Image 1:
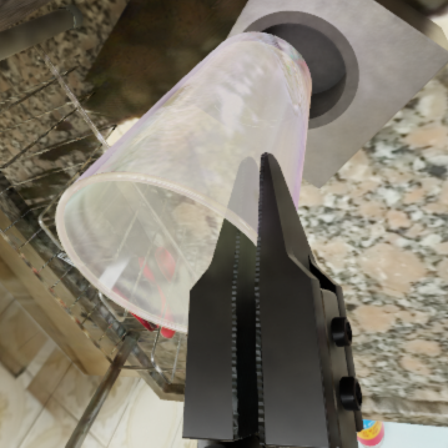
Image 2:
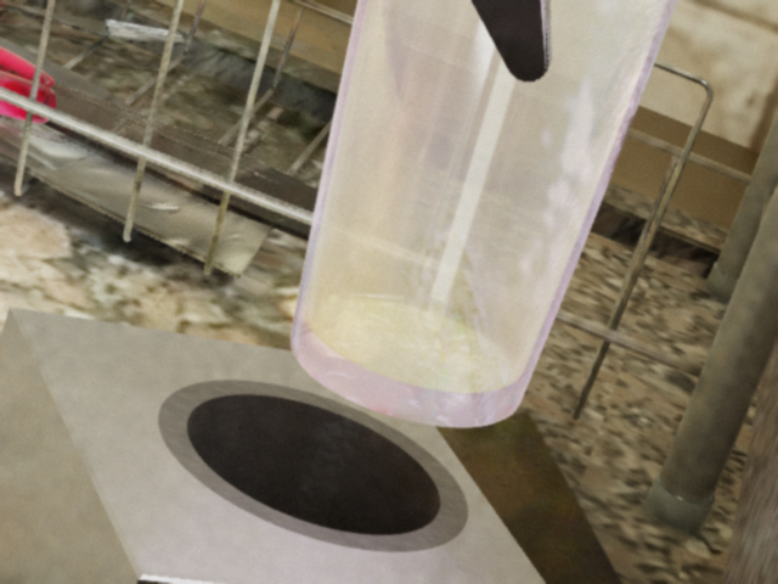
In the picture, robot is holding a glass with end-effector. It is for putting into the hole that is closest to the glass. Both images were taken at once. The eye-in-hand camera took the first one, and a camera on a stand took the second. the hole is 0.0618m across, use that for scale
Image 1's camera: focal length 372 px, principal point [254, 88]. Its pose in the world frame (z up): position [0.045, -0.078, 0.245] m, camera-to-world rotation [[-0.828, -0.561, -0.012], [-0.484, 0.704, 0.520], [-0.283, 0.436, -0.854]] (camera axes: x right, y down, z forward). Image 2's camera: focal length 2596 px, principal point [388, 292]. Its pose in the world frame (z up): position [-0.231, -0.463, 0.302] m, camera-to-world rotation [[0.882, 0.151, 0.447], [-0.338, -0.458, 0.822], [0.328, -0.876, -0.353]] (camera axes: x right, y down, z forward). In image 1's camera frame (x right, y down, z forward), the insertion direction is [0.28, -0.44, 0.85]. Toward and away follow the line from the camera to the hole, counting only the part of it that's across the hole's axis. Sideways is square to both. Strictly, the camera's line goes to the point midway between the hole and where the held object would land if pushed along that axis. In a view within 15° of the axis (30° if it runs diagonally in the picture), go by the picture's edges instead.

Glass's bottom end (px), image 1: [259, 79]
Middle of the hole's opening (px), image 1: [292, 74]
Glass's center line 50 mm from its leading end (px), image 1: [230, 137]
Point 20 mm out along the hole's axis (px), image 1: [284, 89]
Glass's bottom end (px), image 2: [403, 375]
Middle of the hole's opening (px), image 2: [314, 462]
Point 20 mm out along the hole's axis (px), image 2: [342, 387]
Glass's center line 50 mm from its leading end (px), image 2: [462, 176]
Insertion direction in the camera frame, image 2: [-0.33, 0.88, 0.35]
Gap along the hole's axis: 25 mm
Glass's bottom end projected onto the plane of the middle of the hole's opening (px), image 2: [368, 468]
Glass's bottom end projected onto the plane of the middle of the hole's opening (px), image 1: [271, 61]
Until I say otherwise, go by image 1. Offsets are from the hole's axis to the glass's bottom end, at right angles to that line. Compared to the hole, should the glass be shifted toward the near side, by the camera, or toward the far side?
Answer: Toward the far side, 1 mm.
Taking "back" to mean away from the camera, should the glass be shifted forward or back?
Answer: back
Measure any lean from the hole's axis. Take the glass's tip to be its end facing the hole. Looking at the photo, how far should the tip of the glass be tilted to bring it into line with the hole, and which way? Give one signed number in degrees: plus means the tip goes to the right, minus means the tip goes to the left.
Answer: 3°
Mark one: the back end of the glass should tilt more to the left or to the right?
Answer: left
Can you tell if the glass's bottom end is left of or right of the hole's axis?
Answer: Left
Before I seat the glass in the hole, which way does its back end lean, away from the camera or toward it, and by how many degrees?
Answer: Away from the camera, by 3 degrees.
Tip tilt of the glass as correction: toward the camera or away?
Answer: As correction, the tip should be tilted 3° away from the camera.
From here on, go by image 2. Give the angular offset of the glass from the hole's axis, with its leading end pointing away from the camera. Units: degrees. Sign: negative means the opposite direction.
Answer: 0
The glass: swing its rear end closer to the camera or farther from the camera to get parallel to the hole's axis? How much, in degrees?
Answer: 0°
